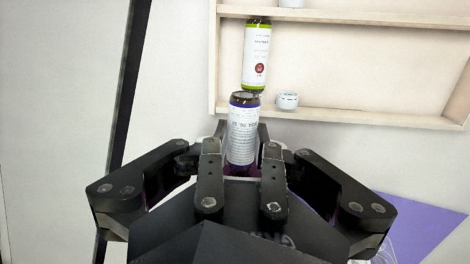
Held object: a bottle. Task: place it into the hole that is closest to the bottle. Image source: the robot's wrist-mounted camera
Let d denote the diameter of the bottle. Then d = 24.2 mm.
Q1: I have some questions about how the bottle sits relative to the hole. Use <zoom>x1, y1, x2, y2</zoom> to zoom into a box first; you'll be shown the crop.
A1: <zoom>140, 50, 300, 210</zoom>
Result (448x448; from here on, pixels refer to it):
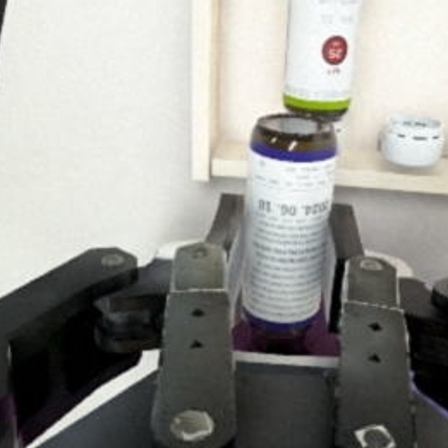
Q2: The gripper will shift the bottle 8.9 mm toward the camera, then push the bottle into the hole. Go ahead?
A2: Yes. It's already straight, so go ahead.
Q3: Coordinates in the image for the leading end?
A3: (277, 336)
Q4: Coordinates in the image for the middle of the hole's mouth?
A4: (276, 363)
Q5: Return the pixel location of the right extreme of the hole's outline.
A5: (316, 366)
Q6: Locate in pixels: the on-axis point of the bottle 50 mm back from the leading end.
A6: (289, 192)
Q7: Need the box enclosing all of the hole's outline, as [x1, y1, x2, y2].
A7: [235, 339, 316, 390]
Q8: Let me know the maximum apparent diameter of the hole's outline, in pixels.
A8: 81 px
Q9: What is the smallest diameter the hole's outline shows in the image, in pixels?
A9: 51 px
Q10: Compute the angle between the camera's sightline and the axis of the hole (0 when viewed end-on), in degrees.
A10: 52 deg
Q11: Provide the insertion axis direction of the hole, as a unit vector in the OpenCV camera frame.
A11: [-0.05, 0.90, 0.43]
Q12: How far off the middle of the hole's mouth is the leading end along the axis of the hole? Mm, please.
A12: 3.7 mm
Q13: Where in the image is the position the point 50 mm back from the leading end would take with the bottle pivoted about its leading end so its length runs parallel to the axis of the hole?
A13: (287, 191)
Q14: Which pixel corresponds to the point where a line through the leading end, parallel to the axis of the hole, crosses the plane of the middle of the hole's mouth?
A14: (276, 346)
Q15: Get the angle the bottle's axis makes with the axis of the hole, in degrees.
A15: 1 deg
